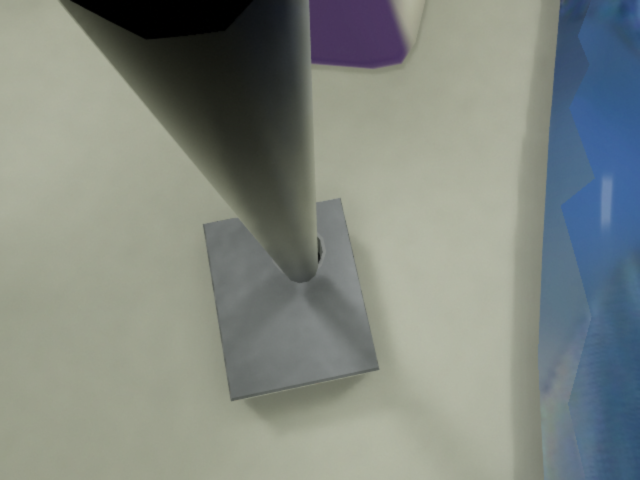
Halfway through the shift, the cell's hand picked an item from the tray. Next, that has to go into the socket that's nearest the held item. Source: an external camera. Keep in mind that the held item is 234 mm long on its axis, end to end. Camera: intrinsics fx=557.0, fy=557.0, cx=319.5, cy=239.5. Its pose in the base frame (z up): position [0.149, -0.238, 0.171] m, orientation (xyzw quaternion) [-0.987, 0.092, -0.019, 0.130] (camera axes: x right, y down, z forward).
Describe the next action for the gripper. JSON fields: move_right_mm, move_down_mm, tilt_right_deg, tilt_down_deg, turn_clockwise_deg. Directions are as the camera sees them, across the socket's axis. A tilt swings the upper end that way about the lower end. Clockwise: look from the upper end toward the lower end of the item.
{"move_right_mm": -0.9, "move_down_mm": -6.7, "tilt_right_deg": 1, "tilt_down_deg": -7, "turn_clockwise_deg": 0}
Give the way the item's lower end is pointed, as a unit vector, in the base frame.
[0.04, 0.12, -0.99]
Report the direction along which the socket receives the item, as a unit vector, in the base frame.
[0.00, 0.00, -1.00]
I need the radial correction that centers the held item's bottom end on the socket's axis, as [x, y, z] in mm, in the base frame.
[0.3, 6.8, 0.0]
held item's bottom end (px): (300, 265)
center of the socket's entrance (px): (298, 250)
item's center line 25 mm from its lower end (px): (296, 254)
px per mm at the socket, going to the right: 3.7
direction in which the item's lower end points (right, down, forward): [0.00, 0.14, 0.99]
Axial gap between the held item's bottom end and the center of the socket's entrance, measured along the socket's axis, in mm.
Can't tell exactly when looking along the axis: roughly 3 to 19 mm. A side view would settle it.
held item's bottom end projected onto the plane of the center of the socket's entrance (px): (301, 274)
